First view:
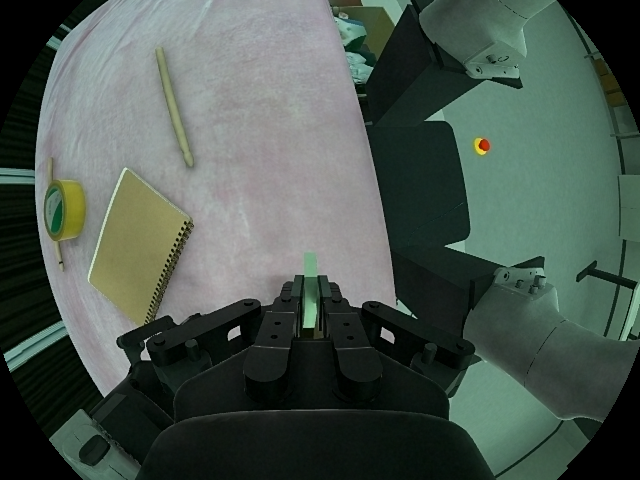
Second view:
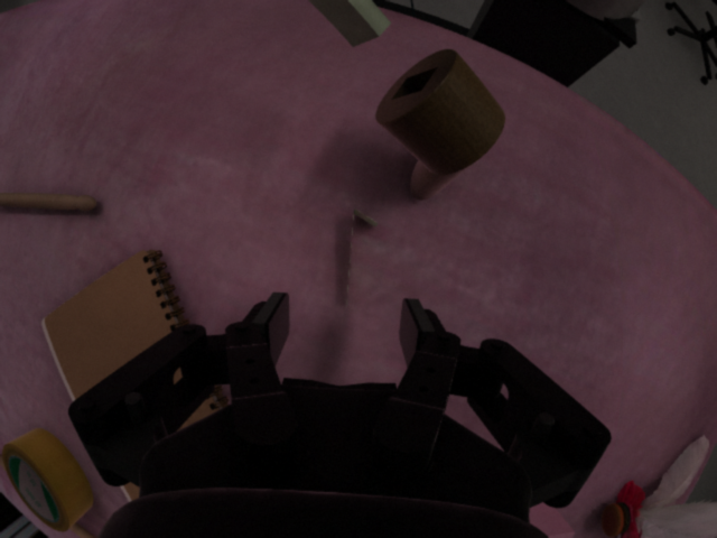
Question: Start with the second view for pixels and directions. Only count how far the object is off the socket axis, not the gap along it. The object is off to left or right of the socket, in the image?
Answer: Right
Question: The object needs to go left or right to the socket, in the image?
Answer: Left
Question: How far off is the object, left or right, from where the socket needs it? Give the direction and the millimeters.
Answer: 2.9 mm right
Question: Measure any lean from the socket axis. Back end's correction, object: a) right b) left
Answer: b
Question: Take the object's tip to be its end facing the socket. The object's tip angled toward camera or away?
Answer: away
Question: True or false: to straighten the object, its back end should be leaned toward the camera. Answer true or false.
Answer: false
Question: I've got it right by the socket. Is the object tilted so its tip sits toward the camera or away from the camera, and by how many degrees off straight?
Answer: Tip away from the camera, 7°
